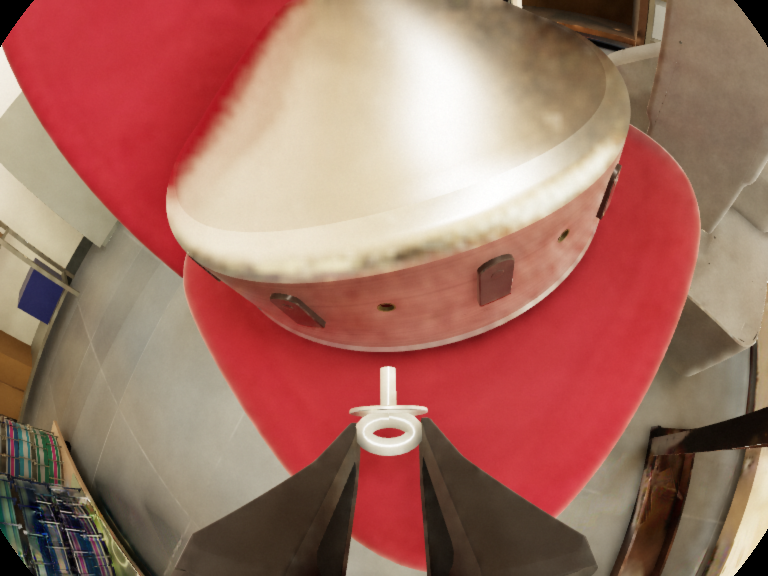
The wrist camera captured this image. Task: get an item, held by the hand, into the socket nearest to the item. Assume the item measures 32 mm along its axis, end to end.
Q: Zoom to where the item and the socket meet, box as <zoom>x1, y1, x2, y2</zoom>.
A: <zoom>280, 270, 500, 490</zoom>
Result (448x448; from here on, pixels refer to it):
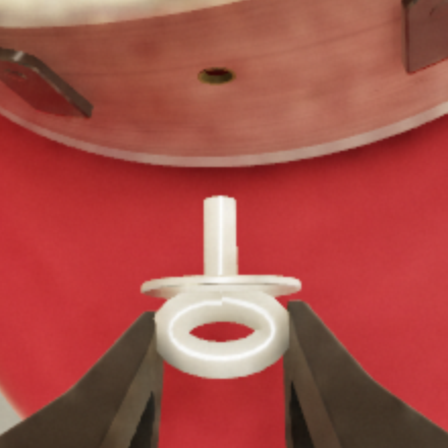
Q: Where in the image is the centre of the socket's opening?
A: [216, 77]
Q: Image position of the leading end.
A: [219, 200]
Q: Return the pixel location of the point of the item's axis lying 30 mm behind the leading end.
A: [222, 369]
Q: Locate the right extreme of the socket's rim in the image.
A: [232, 76]
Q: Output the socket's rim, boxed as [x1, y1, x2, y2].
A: [201, 70, 232, 83]
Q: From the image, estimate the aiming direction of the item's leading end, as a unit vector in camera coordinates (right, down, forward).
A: [-0.02, -0.88, 0.48]
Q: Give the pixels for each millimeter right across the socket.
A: 4.9
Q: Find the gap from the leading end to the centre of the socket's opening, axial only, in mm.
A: 27.6 mm
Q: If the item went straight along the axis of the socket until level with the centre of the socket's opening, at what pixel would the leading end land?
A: [215, 61]
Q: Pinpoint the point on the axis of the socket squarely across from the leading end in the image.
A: [220, 209]
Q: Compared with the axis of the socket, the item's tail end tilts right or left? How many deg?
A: Left, 0.4 deg
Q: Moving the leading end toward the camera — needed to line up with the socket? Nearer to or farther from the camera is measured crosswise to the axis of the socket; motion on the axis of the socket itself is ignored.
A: No
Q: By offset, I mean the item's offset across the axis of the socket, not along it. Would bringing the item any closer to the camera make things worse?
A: Yes
